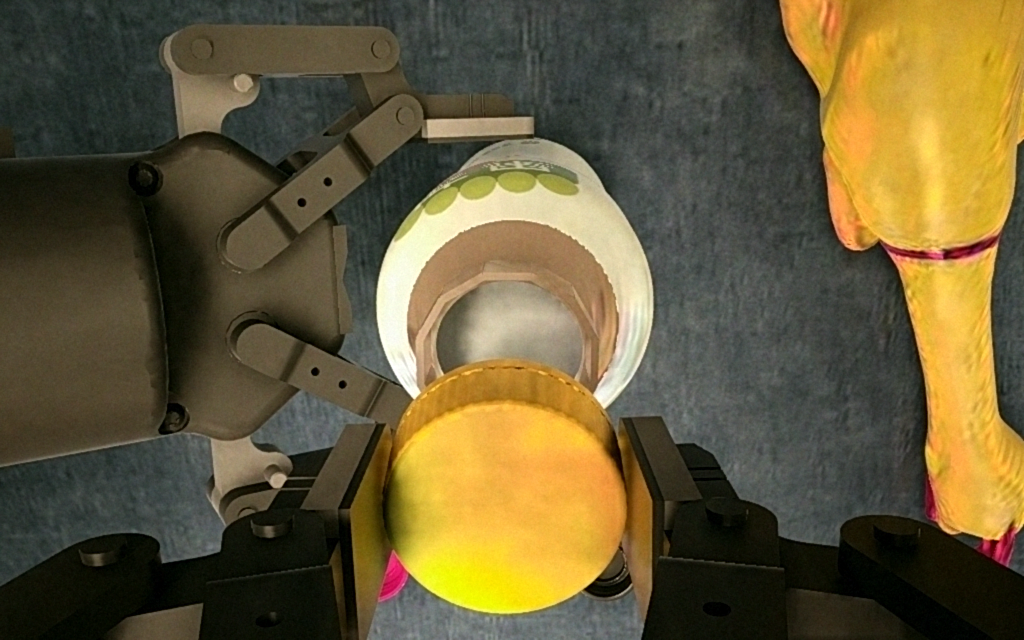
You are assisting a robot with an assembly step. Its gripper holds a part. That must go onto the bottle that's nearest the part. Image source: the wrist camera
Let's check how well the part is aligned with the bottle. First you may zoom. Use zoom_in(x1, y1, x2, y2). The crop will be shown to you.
zoom_in(100, 20, 720, 640)
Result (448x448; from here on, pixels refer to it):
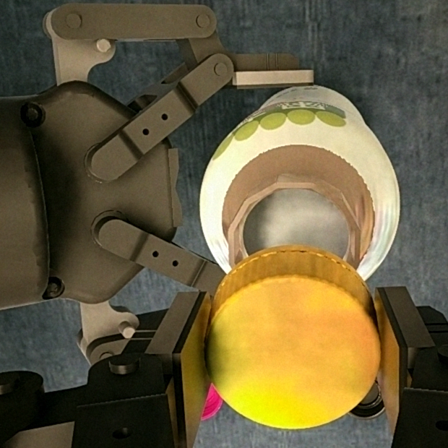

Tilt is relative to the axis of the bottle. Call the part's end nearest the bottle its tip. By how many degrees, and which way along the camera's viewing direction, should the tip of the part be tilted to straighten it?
8° away from the camera

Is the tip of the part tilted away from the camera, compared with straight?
No

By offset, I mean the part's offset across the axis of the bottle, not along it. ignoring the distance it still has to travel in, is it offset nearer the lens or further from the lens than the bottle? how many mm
further from the lens, 15 mm

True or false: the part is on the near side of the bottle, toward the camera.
False

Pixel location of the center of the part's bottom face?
[293, 319]

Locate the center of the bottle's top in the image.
[294, 247]

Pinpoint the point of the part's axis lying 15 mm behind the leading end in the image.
[292, 353]

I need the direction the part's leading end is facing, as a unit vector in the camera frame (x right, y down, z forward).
[0.01, -0.35, 0.94]

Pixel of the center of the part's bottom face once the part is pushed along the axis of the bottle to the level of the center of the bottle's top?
[294, 305]
